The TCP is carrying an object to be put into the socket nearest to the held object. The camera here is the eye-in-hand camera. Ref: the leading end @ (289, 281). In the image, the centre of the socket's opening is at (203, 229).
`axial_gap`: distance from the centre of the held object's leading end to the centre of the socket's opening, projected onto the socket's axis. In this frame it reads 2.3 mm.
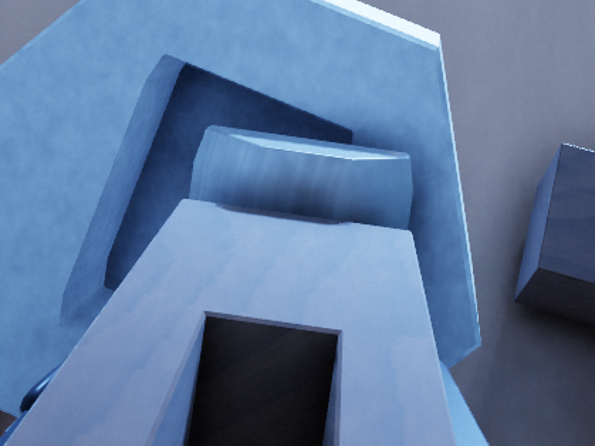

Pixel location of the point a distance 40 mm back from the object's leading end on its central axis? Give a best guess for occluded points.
(260, 421)
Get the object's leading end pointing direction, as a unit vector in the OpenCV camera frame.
[0.00, -0.07, 1.00]
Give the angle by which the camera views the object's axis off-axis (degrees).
17 deg
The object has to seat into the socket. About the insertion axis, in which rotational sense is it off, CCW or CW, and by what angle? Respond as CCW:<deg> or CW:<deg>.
CCW:14
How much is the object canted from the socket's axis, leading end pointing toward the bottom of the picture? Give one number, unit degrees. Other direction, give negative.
-2
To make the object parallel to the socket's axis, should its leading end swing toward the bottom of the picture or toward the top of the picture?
Down
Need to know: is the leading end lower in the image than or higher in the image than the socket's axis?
Lower
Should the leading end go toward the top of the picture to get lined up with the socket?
Yes
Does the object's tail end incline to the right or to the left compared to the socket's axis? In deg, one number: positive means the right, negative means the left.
+5
